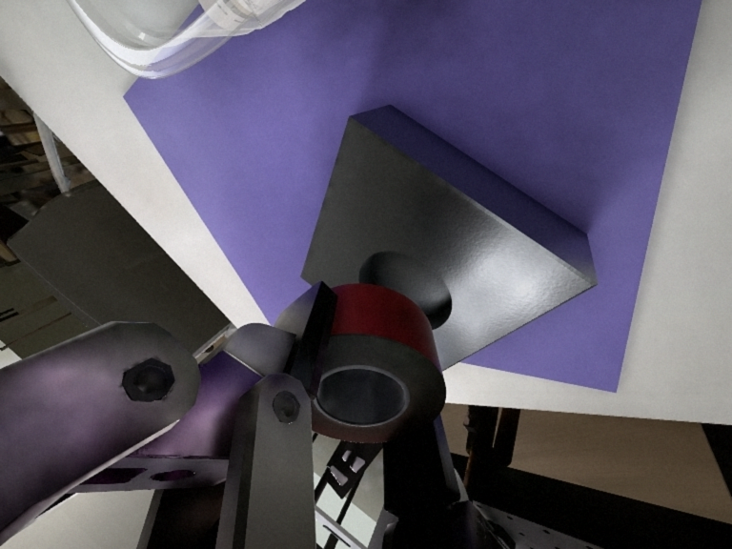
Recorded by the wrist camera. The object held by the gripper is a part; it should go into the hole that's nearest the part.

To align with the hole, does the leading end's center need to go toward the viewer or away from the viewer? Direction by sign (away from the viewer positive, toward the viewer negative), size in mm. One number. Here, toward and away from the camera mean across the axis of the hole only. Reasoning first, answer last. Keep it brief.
Leading end at (363, 339), hole at (401, 294)
Gap along the axis ≈ 43.0 mm
Pushed straight in, it lands at (405, 276)
Its miss has a component of 17.4 px toward the viewer
Scale that way ≈ 1.4 px/mm
Offset = 17.4 / 1.4 = 12.4 mm
Final answer: 12.4

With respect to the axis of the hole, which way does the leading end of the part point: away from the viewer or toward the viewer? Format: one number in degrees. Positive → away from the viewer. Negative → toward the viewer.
17

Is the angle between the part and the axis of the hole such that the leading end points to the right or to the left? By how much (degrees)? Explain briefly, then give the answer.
Leading end at (363, 339)
20 mm back along its center line: (360, 385)
If it were straight, that would be at (334, 383)
The difference has a component of 22.1 px to the right
At about 3.12 px/mm, that's 22.1 / 3.12 = 7.1 mm
Its back end leans asin(7.1 / 20) = 21° that way, so its leading end points to the left
Final answer: Left, 21°
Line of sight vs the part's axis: 45°
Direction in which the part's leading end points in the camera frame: [0.05, -0.51, 0.86]
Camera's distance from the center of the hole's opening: 14.0 cm
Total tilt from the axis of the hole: 27°
